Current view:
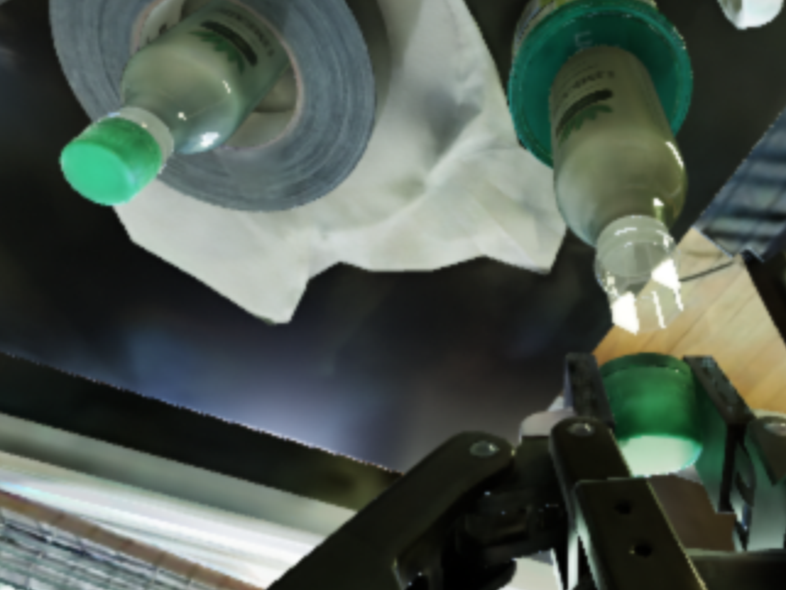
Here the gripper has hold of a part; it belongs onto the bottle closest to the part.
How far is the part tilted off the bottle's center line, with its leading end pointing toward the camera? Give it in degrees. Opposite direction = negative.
+15
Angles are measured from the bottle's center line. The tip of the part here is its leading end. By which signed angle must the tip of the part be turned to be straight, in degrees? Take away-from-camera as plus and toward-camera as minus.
+15°
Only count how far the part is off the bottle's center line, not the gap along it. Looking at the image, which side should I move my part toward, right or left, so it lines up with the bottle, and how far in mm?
Right, 5.2 mm
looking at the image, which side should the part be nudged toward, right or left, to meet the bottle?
right
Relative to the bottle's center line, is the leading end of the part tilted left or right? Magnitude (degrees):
3 degrees right
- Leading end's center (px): (640, 378)
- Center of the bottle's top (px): (646, 305)
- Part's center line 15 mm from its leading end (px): (647, 434)
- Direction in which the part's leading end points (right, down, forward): [0.00, -0.80, 0.60]
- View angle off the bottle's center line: 40 degrees
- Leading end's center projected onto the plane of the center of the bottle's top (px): (628, 315)
